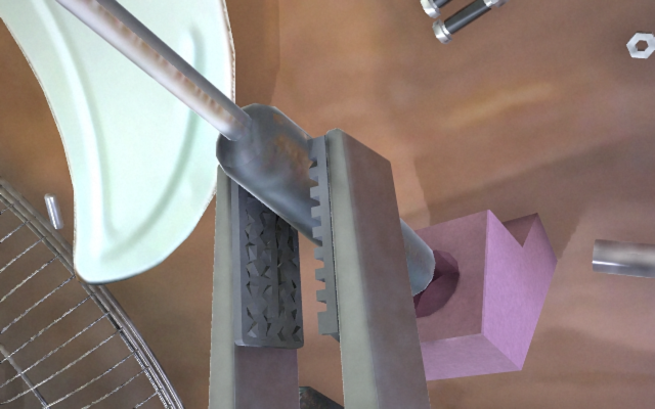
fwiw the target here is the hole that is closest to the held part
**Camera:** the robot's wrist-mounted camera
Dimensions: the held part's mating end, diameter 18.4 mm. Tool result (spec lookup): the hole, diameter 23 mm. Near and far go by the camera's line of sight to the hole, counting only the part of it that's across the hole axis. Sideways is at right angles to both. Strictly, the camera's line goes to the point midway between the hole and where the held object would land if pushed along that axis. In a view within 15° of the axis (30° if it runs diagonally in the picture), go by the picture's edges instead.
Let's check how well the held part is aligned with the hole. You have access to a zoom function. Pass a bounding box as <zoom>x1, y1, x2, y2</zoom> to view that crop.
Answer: <zoom>340, 190, 480, 330</zoom>
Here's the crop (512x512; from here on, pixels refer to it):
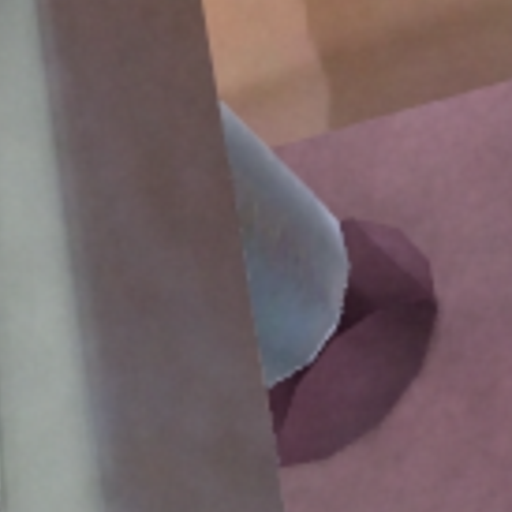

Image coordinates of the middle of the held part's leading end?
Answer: (257, 297)

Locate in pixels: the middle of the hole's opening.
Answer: (311, 340)

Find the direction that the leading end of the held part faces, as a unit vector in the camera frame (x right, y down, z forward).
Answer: [0.52, 0.42, 0.74]

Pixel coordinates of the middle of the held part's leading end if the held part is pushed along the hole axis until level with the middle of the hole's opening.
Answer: (311, 347)

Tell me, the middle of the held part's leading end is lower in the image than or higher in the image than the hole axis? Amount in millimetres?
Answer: 0.4 mm lower

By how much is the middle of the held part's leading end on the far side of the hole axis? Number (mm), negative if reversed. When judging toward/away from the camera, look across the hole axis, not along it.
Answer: -0.5

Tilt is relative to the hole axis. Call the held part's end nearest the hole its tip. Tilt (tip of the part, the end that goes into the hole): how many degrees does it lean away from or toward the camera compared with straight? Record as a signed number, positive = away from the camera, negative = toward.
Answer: 15°

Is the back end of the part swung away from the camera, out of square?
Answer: No
